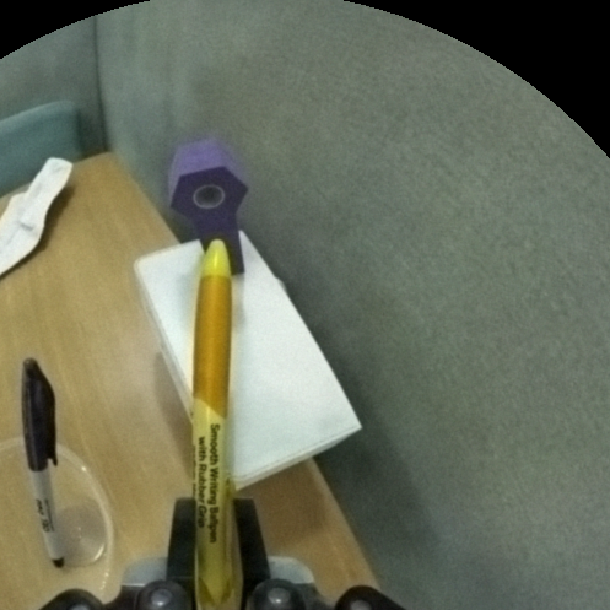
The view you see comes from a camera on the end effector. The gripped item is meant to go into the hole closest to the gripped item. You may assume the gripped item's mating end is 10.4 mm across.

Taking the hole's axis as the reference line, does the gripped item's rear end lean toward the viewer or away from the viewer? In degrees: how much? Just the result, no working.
away, 16°
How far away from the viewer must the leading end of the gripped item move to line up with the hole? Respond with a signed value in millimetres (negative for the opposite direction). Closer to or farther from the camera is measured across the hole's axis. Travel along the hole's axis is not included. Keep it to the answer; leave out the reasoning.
0.4
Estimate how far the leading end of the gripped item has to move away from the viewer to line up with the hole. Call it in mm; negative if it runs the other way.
0.4
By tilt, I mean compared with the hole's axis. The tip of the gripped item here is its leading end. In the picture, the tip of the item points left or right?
right
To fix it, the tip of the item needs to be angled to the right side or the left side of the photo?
It needs to be angled to the left side.
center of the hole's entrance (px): (208, 196)
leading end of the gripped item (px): (217, 242)
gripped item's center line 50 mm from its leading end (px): (212, 378)
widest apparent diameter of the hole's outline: 28 px
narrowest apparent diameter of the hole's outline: 21 px
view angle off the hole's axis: 34°
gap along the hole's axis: 31.6 mm
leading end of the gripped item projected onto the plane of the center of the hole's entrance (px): (209, 196)
